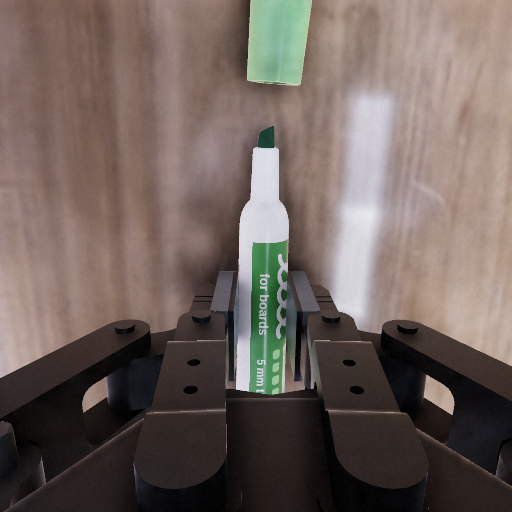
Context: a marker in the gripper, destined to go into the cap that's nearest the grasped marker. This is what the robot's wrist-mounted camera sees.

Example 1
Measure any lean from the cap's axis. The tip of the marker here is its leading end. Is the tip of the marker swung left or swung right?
It's swung left.

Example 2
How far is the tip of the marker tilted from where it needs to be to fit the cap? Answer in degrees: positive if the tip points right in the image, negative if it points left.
-4.0°

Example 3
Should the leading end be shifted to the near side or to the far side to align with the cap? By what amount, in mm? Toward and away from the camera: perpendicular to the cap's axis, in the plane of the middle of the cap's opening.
Unclear from this view: probably between 21.0 mm to the near side and 1.0 mm to the far side. A closer look or another angle would help.
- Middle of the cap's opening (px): (273,82)
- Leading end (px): (269,125)
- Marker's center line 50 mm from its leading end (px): (265,279)
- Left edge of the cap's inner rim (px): (257,81)
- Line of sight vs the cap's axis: 87.1°
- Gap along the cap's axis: 12.2 mm
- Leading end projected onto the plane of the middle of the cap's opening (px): (273,83)
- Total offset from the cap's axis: 2.7 mm
